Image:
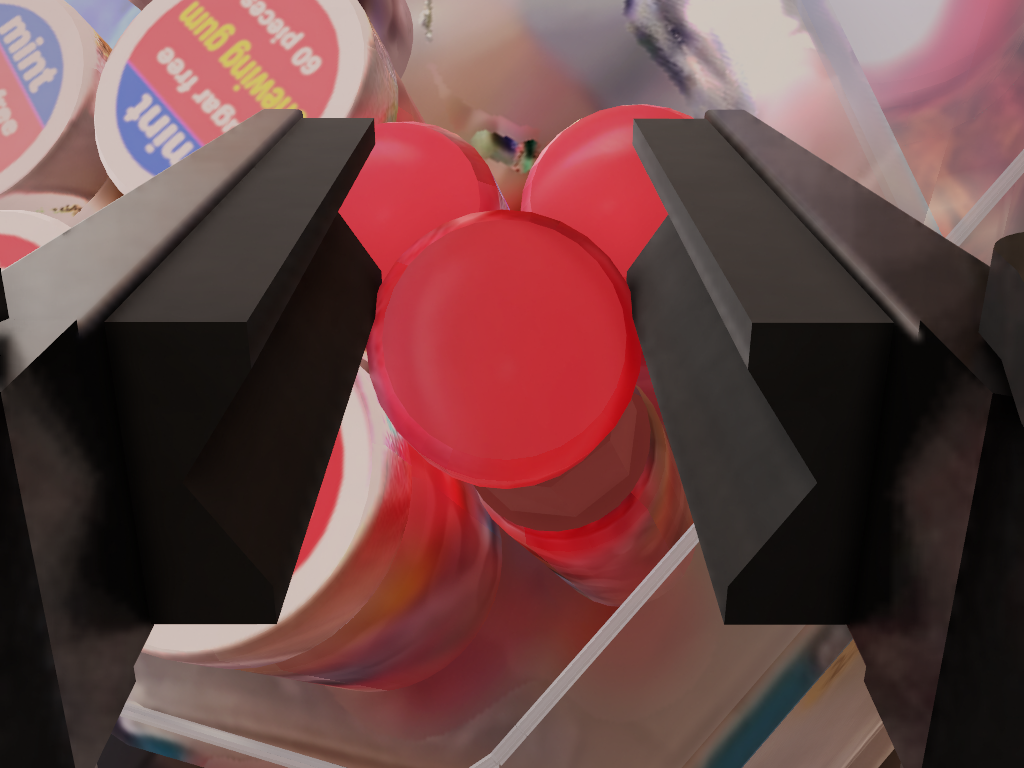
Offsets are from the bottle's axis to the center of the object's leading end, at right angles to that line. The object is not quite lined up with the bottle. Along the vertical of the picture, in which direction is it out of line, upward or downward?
Upward
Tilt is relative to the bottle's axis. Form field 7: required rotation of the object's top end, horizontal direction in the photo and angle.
Left, 13°
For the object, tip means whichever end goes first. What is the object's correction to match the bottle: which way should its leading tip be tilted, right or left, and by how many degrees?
Right, 13 degrees
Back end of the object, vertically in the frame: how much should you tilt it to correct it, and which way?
11°, up
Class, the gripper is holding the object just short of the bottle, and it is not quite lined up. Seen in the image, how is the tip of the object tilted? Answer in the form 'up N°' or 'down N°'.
up 11°
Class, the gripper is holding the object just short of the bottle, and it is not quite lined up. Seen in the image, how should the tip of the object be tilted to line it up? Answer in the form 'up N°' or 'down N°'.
down 11°
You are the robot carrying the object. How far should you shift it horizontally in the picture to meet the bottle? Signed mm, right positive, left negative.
+1.3 mm
